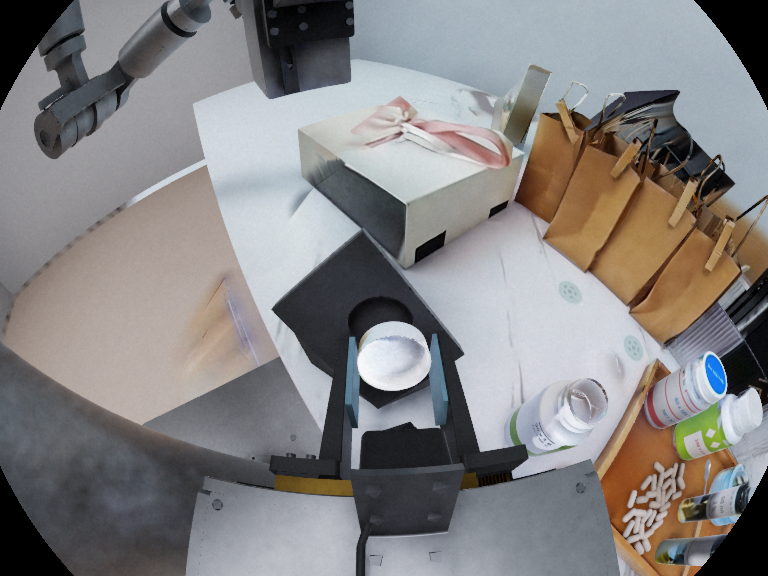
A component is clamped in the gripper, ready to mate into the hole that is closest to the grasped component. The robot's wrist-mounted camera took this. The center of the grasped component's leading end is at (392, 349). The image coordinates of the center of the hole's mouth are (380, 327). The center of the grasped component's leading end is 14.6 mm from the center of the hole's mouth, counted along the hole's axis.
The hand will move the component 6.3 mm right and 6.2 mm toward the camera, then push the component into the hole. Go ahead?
No. That move goes the wrong way. Tilt the component's back end 6 degrees toward the camera, pivoting on its leading end. Shift the component 6.3 mm left and 6.2 mm toward the camera. Then slide it straight in.
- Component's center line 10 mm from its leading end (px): (393, 360)
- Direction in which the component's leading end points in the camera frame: [-0.02, -0.45, 0.89]
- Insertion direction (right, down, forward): [-0.02, -0.35, 0.94]
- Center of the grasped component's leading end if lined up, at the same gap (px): (380, 340)
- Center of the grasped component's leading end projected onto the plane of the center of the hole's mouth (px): (391, 336)
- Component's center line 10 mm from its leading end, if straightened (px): (393, 359)
